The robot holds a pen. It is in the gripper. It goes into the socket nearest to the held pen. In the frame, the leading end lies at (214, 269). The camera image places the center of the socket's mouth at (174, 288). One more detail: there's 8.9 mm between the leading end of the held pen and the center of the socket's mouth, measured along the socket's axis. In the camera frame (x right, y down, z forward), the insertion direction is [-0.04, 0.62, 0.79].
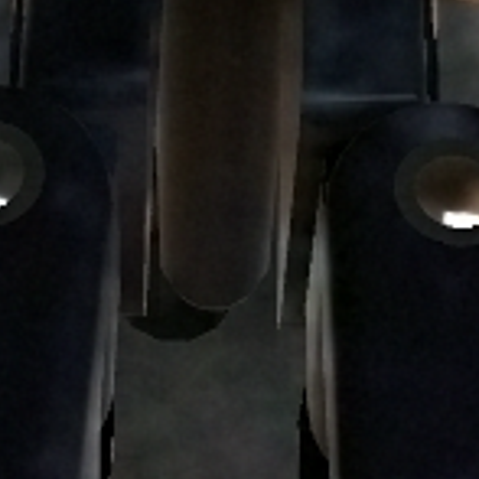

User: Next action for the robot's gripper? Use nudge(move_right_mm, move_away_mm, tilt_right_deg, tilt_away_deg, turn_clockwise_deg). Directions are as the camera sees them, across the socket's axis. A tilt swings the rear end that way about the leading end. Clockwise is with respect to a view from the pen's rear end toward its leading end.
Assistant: nudge(-4.1, 2.6, 0, 7, 0)
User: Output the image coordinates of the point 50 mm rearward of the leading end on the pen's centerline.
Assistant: (221, 34)
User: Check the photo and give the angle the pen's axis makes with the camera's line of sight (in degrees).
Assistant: 22°
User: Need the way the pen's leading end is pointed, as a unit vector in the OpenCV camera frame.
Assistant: [-0.04, 0.51, 0.86]
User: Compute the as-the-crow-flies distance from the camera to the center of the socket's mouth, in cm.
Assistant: 21.4 cm
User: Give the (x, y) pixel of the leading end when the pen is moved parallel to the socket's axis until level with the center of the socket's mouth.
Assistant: (212, 311)
